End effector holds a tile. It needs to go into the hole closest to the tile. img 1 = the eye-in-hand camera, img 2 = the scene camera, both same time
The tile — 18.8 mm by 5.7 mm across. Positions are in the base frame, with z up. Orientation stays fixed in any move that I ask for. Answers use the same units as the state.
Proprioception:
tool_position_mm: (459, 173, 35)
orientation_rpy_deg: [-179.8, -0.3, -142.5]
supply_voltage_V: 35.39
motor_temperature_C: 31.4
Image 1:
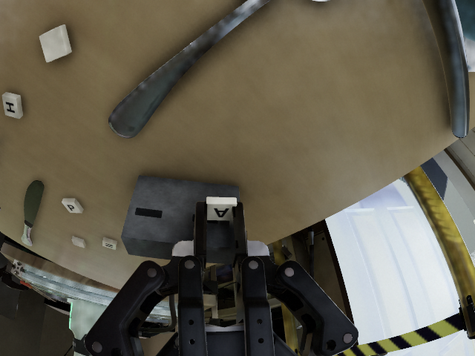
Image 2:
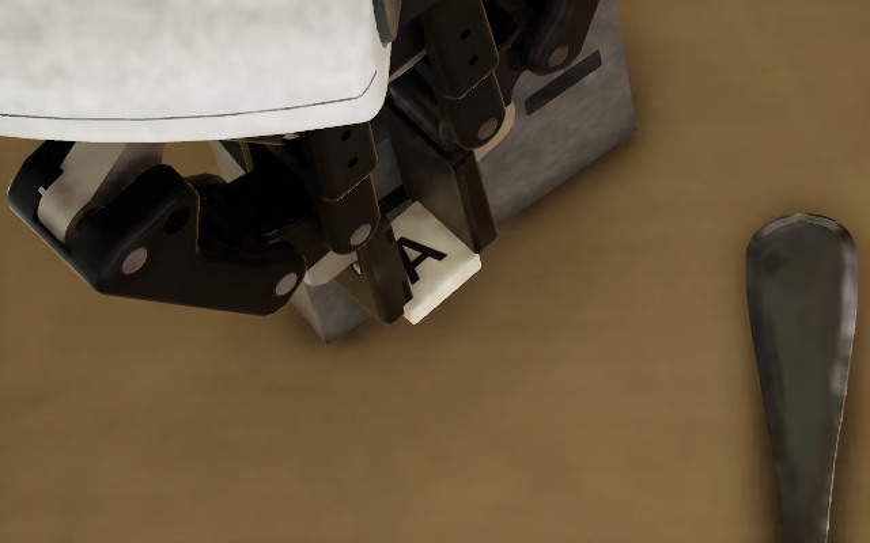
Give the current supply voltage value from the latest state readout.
35.39 V
